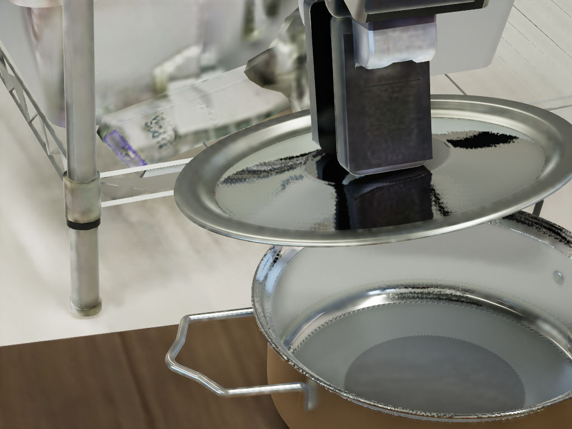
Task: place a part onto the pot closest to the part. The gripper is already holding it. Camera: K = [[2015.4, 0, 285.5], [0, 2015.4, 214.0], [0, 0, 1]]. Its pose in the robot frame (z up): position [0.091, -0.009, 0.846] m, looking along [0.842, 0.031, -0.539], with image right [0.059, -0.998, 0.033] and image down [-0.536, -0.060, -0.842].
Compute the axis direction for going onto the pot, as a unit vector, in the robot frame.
[0.00, 0.00, -1.00]
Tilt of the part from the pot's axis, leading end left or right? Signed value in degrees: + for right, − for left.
10
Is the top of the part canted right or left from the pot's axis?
Left
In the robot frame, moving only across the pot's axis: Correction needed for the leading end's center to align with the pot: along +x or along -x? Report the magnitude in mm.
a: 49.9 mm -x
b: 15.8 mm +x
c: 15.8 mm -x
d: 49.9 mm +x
b
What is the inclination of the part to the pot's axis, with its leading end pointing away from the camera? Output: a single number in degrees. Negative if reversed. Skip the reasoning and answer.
-11
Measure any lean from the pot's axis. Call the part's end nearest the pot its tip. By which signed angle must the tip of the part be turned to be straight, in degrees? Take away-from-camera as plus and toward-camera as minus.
+11°
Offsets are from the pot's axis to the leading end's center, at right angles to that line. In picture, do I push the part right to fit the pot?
Yes
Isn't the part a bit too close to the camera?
Yes
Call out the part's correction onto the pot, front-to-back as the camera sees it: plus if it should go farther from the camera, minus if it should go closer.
+16.5 mm
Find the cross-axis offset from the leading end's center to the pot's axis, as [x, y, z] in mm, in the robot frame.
[15.8, -18.9, 0.0]
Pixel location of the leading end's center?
x=378, y=174
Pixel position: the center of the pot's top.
x=442, y=296
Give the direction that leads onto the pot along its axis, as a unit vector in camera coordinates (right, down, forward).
[-0.03, 0.84, 0.54]
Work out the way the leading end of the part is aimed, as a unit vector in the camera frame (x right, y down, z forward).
[0.13, 0.93, 0.36]
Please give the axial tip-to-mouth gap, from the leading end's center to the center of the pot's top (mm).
45.3
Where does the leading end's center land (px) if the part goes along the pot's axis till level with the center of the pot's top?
x=368, y=327
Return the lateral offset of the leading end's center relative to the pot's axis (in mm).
24.6
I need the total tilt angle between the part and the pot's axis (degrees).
15
